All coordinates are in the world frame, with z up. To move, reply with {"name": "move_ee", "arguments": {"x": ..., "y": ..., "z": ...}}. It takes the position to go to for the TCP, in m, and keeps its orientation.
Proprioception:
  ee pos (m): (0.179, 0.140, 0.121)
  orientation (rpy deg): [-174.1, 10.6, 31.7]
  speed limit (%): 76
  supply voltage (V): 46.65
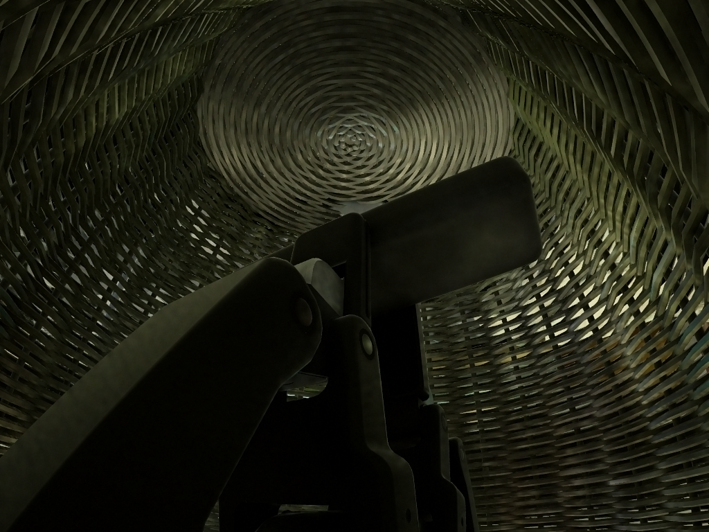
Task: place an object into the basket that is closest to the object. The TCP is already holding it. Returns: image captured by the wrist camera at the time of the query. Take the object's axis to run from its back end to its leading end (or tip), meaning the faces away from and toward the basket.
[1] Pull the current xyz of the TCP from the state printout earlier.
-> (0.179, 0.140, 0.121)
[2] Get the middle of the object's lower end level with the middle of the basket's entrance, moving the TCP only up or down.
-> {"name": "move_ee", "arguments": {"x": 0.179, "y": 0.140, "z": 0.112}}
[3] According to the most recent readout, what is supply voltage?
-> 46.65 V
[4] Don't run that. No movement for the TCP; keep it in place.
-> {"name": "move_ee", "arguments": {"x": 0.179, "y": 0.140, "z": 0.121}}
